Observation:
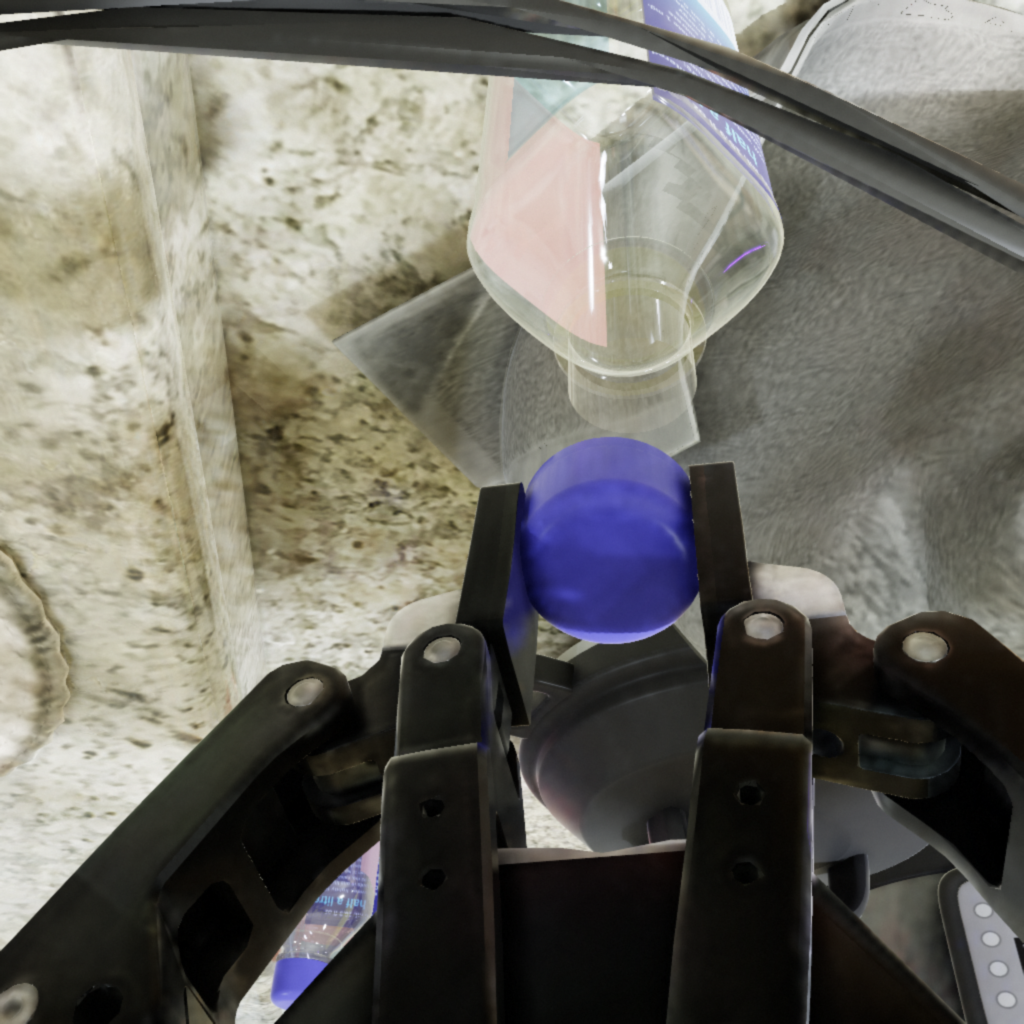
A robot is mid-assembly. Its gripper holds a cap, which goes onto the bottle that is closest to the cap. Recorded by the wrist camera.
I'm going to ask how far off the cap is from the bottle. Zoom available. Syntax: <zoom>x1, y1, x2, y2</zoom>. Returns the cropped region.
<zoom>260, 160, 780, 680</zoom>
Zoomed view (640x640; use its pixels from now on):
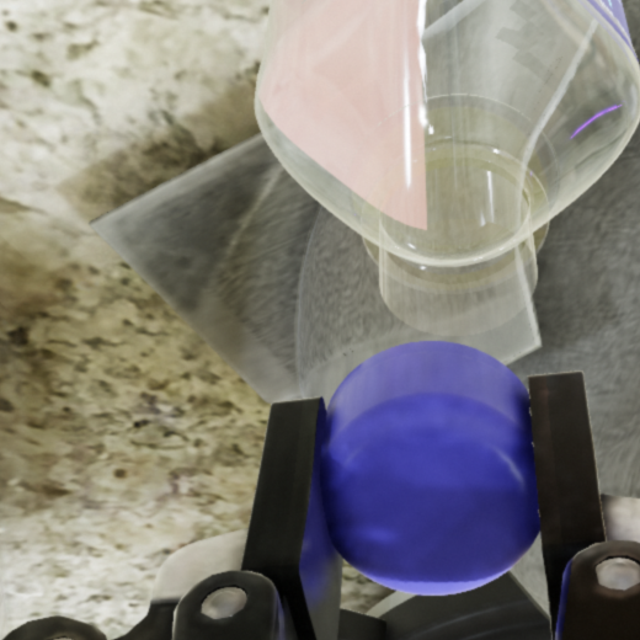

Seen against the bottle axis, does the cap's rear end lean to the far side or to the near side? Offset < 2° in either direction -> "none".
Near side

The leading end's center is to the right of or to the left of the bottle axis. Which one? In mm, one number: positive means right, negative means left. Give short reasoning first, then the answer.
Leading end at [430, 439], bottle at [457, 280]
Gap along the axis ≈ 33.7 mm
Pushed straight on, it lands at [426, 280]
Its miss has a component of 31.2 px left
Scale that way ≈ 6.22 px/mm
Offset = 31.2 / 6.22 = 5.0 mm
Answer: -5.0
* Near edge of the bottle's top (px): [456, 218]
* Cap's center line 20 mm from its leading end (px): [431, 512]
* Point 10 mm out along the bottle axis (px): [460, 323]
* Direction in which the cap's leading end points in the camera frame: [0.08, -0.47, 0.88]
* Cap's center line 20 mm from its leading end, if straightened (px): [433, 553]
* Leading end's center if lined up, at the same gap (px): [465, 439]
